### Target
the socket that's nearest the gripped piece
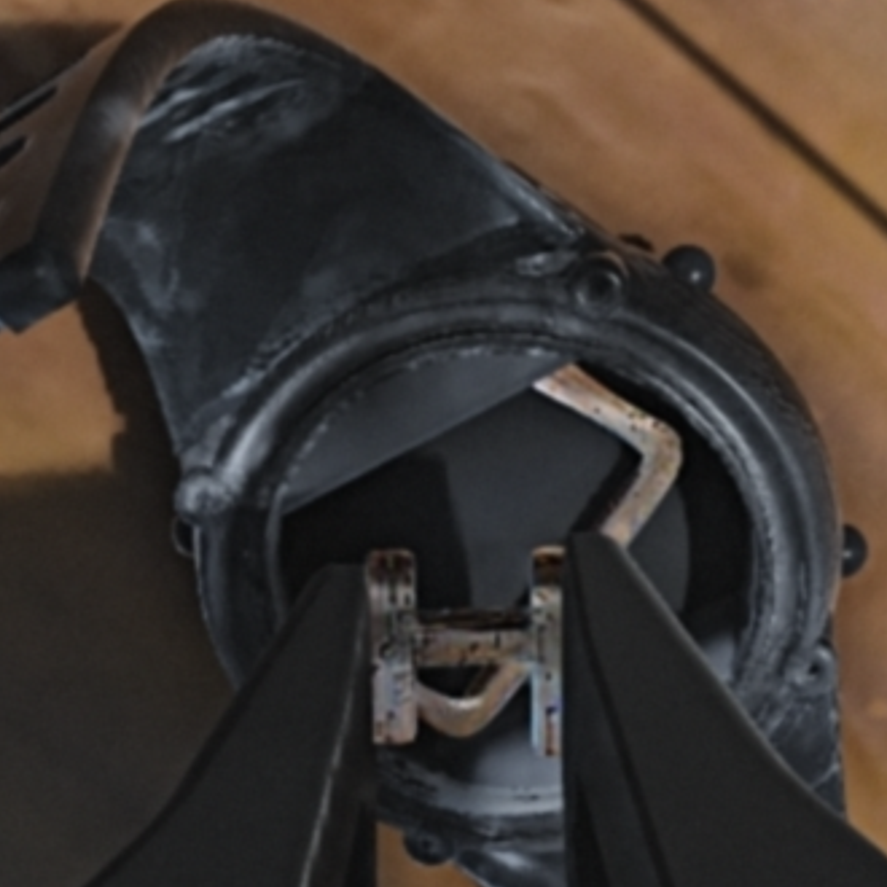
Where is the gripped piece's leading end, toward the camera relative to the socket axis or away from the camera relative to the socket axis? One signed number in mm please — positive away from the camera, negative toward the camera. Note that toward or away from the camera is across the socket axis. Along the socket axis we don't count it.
0.0

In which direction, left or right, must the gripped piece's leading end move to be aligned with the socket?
right

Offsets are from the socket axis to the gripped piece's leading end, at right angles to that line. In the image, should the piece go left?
No

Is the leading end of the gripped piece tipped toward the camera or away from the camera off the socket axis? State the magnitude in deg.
5° away

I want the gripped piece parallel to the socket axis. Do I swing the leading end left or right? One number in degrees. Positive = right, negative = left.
+5

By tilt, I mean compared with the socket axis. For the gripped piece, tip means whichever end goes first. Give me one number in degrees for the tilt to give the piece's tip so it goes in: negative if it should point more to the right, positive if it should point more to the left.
-5°
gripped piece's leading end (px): [473, 644]
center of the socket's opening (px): [507, 589]
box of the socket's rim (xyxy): [261, 348, 761, 805]
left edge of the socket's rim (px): [260, 539]
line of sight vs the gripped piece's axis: 22°
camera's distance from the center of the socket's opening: 12.7 cm
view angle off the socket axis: 25°
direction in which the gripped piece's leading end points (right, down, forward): [-0.01, -0.22, 0.98]
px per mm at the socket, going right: 14.1

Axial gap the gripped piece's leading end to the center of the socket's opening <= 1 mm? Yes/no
no
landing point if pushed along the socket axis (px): [485, 585]
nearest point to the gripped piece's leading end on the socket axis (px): [496, 648]
